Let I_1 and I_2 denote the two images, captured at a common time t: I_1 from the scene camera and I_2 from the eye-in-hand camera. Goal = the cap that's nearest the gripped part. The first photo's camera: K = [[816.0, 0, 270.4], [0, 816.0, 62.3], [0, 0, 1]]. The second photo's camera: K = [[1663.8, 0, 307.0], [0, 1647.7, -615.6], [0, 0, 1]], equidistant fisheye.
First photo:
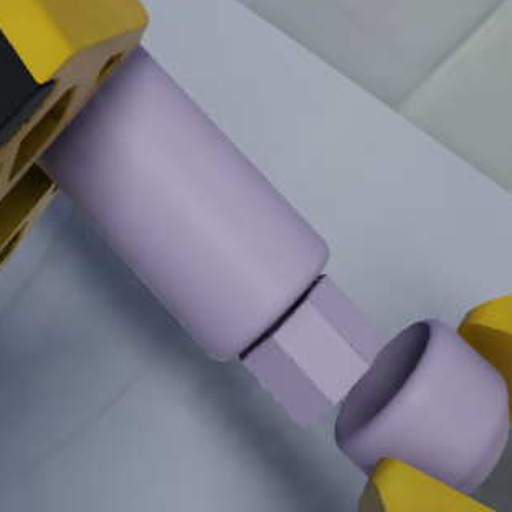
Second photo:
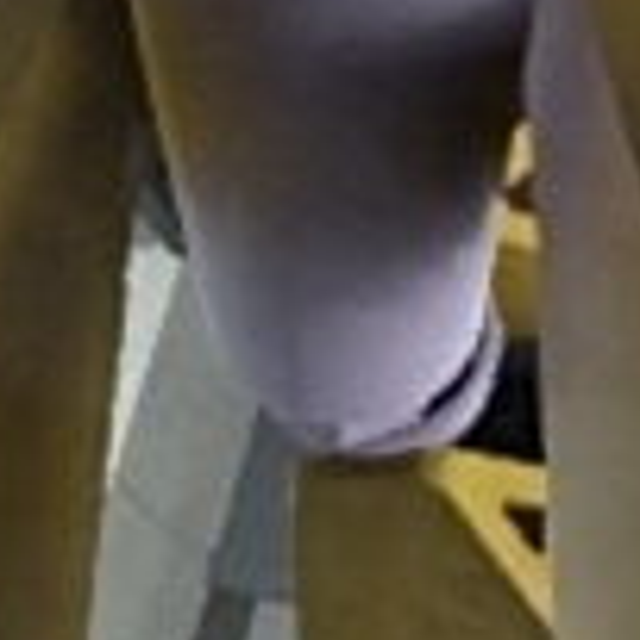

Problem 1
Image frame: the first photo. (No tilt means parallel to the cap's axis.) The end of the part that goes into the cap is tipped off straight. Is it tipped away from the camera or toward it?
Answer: toward
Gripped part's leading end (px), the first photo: [340, 379]
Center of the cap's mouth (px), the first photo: [383, 376]
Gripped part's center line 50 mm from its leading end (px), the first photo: [91, 108]
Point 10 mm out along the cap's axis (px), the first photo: [327, 324]
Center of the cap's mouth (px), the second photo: [376, 331]
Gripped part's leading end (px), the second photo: [345, 356]
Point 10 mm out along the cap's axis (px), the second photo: [377, 303]
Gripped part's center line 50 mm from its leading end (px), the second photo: [338, 103]
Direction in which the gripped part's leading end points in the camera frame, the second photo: [0.03, 0.79, 0.61]
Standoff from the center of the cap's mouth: 4 mm
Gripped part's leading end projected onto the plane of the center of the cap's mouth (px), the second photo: [346, 366]
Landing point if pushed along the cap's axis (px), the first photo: [362, 399]
